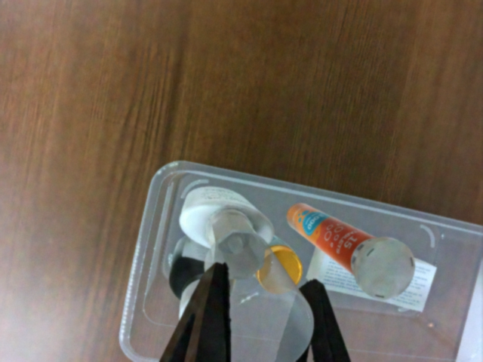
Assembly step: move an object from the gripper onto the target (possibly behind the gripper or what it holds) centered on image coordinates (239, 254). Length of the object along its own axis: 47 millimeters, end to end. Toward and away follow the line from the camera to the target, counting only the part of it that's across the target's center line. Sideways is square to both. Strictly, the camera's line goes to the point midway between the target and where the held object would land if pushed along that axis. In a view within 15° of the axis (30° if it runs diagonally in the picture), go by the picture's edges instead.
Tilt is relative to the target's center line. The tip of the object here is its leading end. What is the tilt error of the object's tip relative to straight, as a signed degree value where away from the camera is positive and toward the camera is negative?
-6°
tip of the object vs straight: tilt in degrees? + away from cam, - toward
-6°
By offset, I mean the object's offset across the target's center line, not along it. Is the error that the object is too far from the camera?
Yes
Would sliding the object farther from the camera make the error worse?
Yes
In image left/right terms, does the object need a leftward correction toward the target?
No
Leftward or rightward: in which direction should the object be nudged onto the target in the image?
Rightward
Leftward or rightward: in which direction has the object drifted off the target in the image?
Leftward
